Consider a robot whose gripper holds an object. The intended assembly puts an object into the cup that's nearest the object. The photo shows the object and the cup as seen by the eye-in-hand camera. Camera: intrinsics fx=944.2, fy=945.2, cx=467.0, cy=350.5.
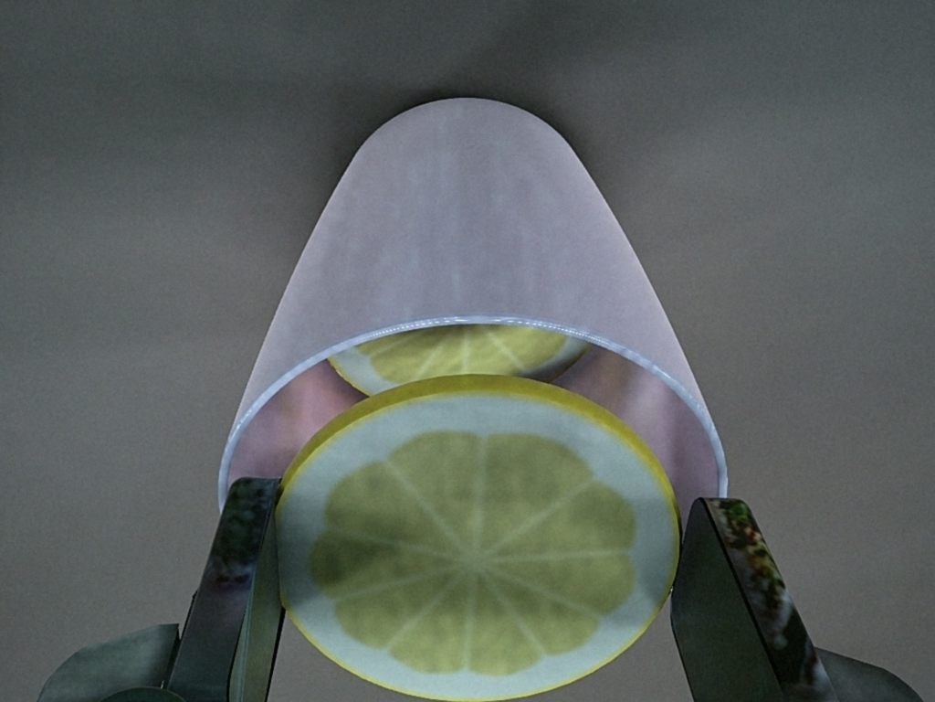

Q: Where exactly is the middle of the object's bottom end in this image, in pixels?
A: (474, 544)

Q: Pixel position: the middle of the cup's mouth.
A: (473, 516)

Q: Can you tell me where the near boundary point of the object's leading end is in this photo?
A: (469, 371)

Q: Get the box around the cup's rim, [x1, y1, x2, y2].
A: [228, 324, 718, 654]

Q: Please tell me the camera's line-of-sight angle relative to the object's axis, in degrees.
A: 42

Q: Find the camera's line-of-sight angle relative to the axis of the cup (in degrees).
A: 49

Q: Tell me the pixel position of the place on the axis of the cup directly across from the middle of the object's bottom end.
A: (474, 551)

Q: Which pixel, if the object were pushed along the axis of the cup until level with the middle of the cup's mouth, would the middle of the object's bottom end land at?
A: (473, 510)

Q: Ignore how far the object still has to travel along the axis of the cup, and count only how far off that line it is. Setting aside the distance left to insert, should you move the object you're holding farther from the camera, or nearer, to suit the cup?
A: Farther

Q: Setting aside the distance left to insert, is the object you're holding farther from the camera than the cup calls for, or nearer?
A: Nearer

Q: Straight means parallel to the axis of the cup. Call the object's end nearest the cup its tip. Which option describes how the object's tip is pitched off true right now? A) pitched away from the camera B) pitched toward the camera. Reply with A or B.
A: A

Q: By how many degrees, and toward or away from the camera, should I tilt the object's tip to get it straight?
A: 9 degrees, toward the camera.
